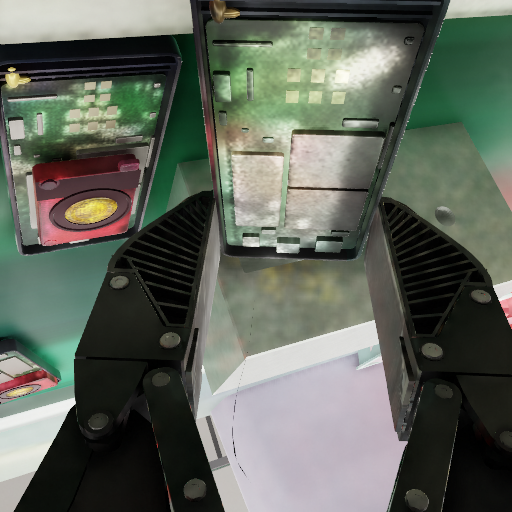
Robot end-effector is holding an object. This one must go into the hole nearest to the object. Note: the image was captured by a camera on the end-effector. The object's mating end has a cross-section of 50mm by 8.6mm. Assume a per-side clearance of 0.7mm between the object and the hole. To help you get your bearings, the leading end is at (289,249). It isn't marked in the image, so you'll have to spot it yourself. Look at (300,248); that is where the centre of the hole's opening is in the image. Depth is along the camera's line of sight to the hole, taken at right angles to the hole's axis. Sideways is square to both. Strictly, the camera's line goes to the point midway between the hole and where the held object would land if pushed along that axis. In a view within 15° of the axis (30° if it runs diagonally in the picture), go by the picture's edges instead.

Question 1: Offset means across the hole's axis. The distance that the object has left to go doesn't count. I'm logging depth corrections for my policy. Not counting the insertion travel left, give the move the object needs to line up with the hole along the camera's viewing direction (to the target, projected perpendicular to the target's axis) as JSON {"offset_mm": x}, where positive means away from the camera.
{"offset_mm": 10.0}
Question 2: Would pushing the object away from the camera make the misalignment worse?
No
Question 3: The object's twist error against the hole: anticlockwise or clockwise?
The twist error is clockwise.
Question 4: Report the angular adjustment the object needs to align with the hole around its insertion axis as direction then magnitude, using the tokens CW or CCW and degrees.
CCW 22
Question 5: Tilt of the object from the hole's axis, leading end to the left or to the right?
Right
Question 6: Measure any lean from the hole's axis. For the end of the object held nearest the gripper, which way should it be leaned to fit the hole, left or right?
right
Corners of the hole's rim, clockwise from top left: (235,249), (352,225), (361,246), (244,273)
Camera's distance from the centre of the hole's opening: 22.0 cm
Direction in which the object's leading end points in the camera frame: [0.01, 0.46, 0.89]
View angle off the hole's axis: 33 degrees
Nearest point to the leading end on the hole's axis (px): (310,236)
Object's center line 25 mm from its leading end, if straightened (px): (313,216)
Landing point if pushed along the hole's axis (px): (281,261)
